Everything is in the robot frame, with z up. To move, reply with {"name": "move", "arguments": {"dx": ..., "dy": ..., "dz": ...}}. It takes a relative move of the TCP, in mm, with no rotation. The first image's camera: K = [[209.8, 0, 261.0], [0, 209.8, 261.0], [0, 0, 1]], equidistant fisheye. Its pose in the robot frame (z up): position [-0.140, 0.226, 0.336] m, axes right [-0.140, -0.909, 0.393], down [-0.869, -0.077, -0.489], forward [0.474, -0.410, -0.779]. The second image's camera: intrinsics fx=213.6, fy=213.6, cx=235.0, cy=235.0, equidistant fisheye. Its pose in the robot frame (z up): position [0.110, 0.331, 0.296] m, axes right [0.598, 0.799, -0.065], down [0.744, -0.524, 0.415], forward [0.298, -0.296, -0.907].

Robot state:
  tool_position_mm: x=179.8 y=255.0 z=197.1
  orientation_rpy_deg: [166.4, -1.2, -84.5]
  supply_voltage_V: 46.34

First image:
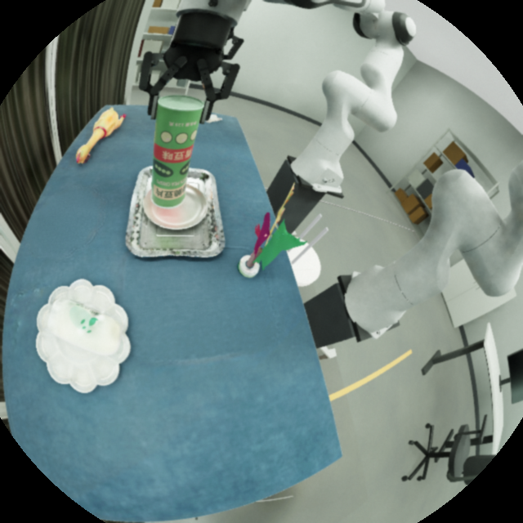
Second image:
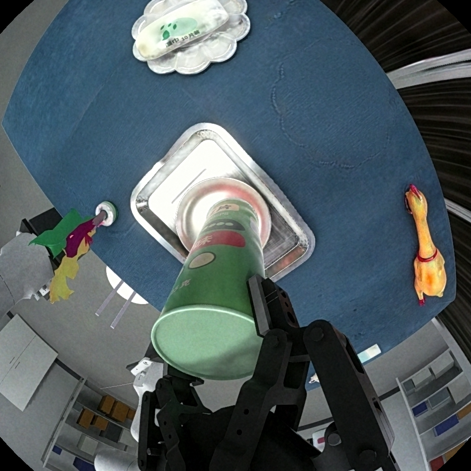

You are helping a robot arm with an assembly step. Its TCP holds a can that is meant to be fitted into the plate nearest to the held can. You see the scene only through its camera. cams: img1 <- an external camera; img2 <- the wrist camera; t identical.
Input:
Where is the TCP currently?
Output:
x=179.8 y=255.0 z=197.1
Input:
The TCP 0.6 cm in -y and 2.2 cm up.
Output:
{"name": "move", "arguments": {"dx": 0.0, "dy": -6.0, "dz": 22.0}}
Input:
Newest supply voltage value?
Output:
46.34 V
